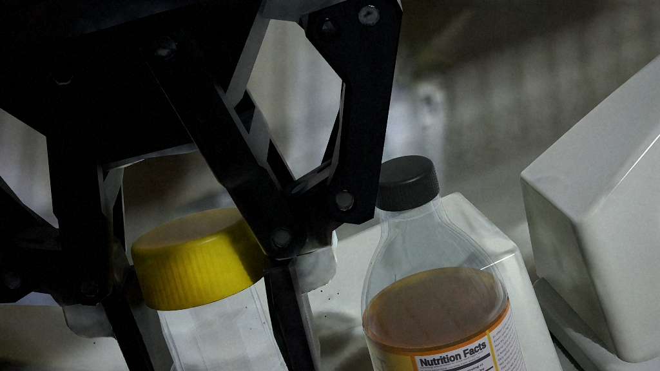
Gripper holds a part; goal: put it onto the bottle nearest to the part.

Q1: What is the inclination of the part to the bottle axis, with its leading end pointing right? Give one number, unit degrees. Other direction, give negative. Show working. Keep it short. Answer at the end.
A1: Leading end at x=207, y=284
10 mm back along its center line: x=197, y=250
If it were straight, that would be at x=196, y=253
The difference has a component of 1.5 px right
At about 3.74 px/mm, that's 1.5 / 3.74 = 0.4 mm
Its top leans asin(0.4 / 10) = 2° that way, so its leading end points left
Answer: -2

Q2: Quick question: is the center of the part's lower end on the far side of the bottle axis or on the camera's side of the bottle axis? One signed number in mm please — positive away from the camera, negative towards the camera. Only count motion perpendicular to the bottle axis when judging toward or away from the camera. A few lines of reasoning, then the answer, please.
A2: Leading end at x=207, y=284, bottle at x=208, y=305
Gap along the axis ≈ 4.3 mm
Pushed straight on, it lands at x=212, y=297
Its miss has a component of 5.7 px away from the camera
Scale that way ≈ 1.68 px/mm
Offset = 5.7 / 1.68 = 3.4 mm
Answer: 3.4

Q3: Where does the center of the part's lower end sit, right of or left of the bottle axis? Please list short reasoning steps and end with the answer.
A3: Leading end at x=207, y=284, bottle at x=208, y=305
Gap along the axis ≈ 4.3 mm
Pushed straight on, it lands at x=212, y=297
Its miss has a component of 6.0 px right
Scale that way ≈ 3.7 px/mm
Offset = 6.0 / 3.7 = 1.6 mm
Answer: Right

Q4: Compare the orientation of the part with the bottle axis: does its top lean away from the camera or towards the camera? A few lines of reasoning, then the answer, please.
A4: If it were straight, the part would be seen about 64° from end-on
It's seen about 74° from end-on
Its top leans 74 - 64 = 10° away from the camera, so its leading end points towards the camera
Answer: Away

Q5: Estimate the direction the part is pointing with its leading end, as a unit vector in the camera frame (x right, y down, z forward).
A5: [0.25, 0.94, 0.22]

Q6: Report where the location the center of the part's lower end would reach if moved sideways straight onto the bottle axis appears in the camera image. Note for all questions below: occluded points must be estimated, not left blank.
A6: x=203, y=292
